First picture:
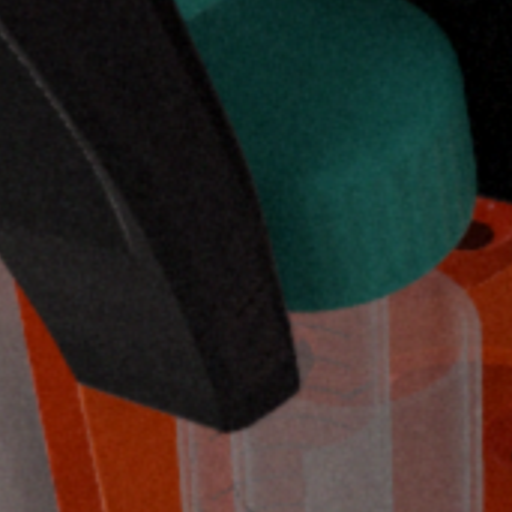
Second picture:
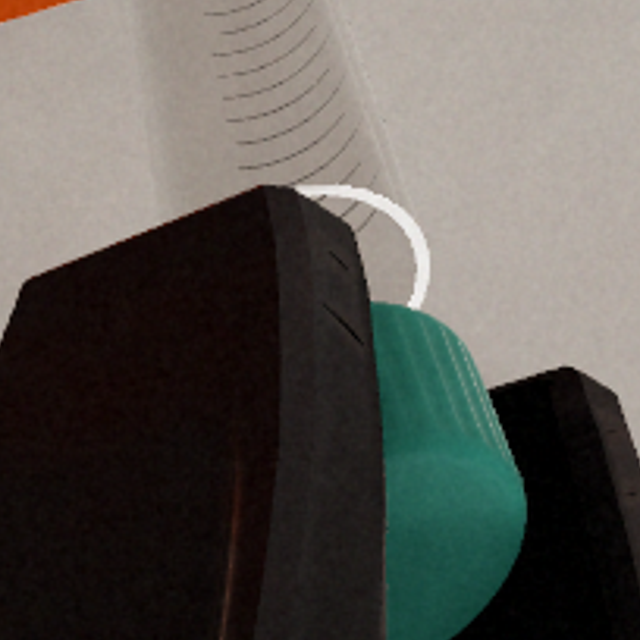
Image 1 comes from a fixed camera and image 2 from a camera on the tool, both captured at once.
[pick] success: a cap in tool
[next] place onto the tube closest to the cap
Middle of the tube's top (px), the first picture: (352, 330)
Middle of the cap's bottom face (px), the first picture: (312, 198)
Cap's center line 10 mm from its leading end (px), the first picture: (300, 83)
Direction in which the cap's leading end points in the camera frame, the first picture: [0.12, 0.72, 0.68]
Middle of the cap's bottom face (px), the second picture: (312, 434)
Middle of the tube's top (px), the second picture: (303, 289)
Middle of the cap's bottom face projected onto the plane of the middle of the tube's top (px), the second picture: (285, 318)
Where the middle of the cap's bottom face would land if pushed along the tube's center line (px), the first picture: (318, 319)
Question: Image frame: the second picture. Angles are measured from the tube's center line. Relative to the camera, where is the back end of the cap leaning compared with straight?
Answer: Away from the camera
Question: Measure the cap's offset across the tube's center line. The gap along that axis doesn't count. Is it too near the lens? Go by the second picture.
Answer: No
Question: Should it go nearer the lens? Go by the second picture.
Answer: Yes
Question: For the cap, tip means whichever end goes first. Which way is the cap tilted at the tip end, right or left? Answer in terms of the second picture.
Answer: Left
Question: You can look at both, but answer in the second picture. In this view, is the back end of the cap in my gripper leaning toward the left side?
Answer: No
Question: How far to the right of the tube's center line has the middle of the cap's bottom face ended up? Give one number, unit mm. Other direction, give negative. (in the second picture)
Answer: -2
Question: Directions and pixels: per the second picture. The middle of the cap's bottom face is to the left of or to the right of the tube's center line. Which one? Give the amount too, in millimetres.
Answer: Left, 2 mm
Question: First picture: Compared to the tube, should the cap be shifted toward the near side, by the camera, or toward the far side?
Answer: Toward the near side, 1 mm.
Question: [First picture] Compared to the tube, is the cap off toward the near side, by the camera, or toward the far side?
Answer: Toward the far side, 1 mm.
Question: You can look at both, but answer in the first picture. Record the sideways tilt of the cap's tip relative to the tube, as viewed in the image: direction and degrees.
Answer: Right, 2.5°
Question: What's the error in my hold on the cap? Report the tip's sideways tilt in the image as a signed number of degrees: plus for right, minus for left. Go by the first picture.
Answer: 2.5°
